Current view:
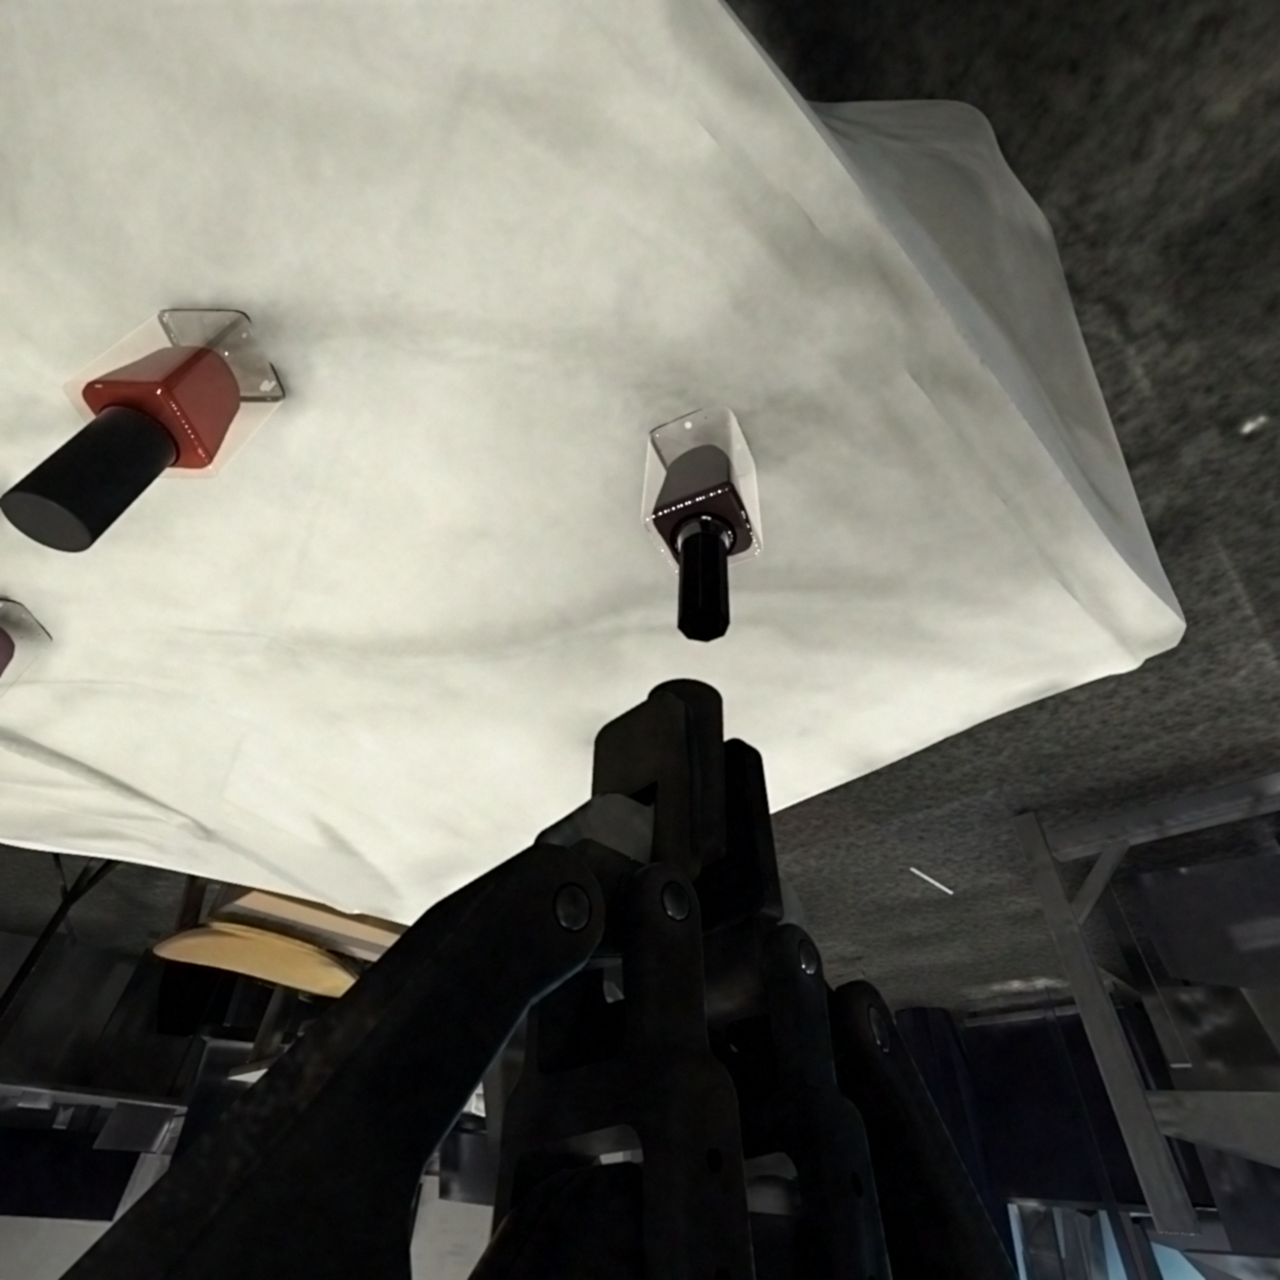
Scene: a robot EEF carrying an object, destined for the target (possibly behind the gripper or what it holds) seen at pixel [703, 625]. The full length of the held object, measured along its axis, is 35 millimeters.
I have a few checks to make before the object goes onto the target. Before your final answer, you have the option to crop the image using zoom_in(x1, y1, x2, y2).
zoom_in(590, 570, 780, 760)
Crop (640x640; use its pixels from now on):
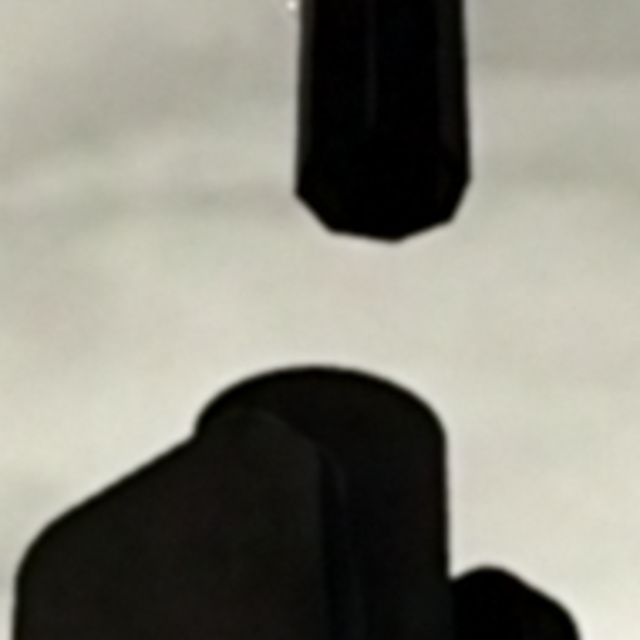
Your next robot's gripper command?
Shift the object 4.2 mm to the right and 1.9 mm nearer to the camera. Then guide it straight on.
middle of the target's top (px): (382, 186)
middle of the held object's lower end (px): (319, 440)
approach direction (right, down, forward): [0.06, -0.75, 0.66]
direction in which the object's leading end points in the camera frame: [0.07, -0.75, 0.66]
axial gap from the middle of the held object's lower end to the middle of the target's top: 20.9 mm
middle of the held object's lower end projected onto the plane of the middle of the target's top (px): (323, 204)
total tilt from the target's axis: 0°
